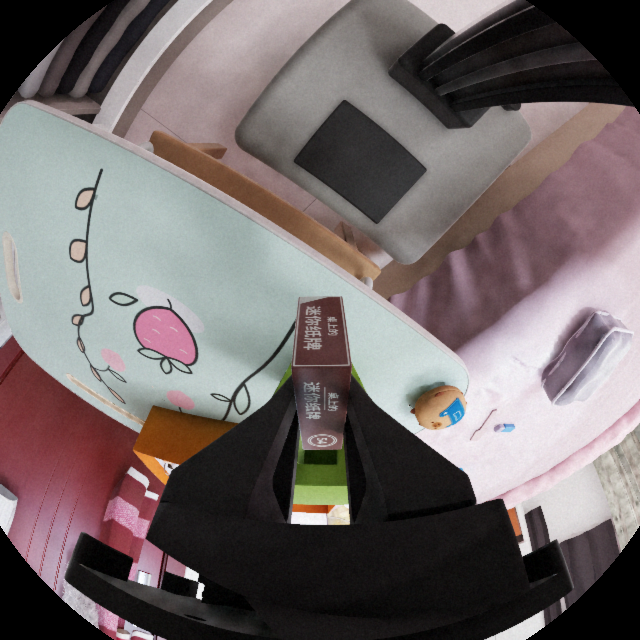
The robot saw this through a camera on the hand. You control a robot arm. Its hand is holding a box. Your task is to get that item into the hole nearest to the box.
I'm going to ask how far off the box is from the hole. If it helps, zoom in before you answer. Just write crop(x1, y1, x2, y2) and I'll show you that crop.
crop(190, 310, 410, 530)
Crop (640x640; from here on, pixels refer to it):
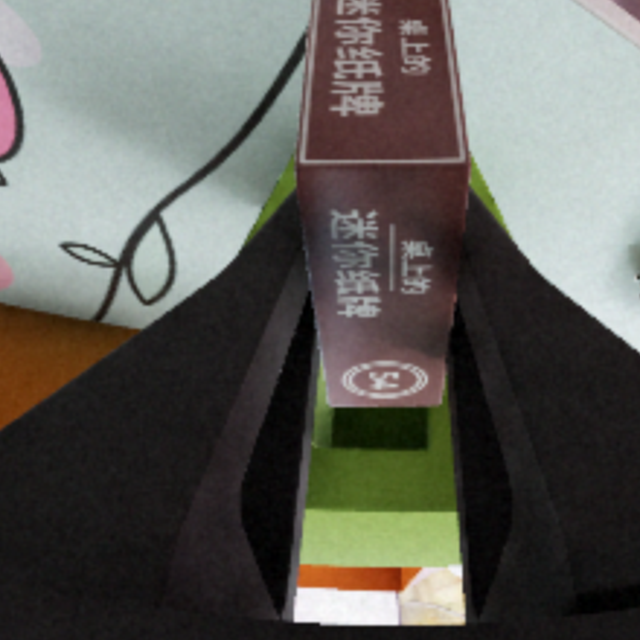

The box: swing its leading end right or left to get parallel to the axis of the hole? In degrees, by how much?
right, 1 degree

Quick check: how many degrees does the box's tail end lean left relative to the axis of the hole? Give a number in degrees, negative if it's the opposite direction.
-1

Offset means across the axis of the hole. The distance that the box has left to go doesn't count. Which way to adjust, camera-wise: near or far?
Far.

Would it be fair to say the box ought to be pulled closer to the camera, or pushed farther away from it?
pushed

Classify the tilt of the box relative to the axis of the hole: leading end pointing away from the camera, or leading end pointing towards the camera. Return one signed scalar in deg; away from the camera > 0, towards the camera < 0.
1

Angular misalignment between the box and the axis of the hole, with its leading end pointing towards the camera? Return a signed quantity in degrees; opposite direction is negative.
-1

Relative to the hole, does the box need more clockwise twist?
Yes.

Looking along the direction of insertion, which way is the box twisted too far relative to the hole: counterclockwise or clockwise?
counterclockwise

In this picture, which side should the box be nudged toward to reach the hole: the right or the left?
It should be nudged toward the left.

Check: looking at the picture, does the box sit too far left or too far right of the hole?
Too far right

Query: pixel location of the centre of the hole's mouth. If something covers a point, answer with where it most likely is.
(375, 353)

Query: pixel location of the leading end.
(383, 307)

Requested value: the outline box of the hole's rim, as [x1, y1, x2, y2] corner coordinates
[312, 268, 431, 449]

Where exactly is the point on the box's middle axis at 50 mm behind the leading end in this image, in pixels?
(381, 112)

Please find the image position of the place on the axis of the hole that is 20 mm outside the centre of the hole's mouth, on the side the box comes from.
(371, 303)

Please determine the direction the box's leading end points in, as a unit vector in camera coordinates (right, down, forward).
[0.01, 0.79, 0.61]

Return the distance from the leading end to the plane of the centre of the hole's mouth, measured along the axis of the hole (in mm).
26.1 mm

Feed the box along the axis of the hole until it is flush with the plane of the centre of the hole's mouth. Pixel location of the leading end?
(386, 373)
